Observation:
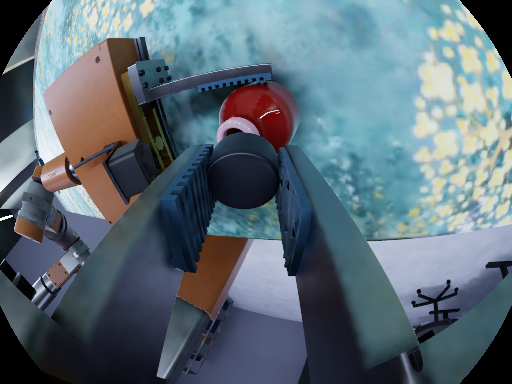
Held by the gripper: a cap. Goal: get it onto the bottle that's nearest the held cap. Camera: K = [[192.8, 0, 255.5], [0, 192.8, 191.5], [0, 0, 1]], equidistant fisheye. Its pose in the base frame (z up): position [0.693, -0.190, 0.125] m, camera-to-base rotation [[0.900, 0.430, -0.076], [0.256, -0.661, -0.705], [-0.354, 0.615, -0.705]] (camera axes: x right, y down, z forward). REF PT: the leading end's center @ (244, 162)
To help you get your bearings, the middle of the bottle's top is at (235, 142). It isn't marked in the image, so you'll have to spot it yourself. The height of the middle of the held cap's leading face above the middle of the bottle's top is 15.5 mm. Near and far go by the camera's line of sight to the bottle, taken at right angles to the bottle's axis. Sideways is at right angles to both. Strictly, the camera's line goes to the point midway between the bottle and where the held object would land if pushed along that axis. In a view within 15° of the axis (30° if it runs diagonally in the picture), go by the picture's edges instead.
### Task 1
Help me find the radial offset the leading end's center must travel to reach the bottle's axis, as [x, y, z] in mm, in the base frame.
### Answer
[-11.0, -3.7, 0.0]
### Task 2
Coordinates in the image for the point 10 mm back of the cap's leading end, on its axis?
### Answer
(242, 177)
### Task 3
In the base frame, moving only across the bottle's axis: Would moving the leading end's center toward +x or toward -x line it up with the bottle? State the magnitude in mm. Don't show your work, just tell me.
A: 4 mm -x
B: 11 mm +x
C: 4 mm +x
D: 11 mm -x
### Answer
D
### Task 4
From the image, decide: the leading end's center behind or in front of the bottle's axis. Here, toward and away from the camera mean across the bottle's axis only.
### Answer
in front
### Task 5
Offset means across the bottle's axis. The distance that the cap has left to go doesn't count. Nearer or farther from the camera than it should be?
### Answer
nearer
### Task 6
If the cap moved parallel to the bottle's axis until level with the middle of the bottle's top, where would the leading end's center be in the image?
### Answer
(258, 145)
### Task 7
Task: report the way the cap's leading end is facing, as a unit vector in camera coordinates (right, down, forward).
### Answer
[0.01, -0.66, 0.75]
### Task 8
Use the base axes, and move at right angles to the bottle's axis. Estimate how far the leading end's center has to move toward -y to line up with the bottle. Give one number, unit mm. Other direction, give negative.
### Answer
4
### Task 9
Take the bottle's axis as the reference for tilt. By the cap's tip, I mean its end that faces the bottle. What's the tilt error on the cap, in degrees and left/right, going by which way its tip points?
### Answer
16° left
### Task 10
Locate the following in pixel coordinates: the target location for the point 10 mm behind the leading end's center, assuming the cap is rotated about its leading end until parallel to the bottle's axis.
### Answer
(233, 176)
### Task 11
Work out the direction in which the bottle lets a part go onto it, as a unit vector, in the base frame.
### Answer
[0.00, 0.00, -1.00]
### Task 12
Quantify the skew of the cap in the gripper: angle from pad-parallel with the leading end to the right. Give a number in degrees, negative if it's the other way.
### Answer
0
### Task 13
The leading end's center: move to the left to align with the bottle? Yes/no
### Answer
yes
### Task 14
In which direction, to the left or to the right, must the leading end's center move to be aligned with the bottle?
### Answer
left
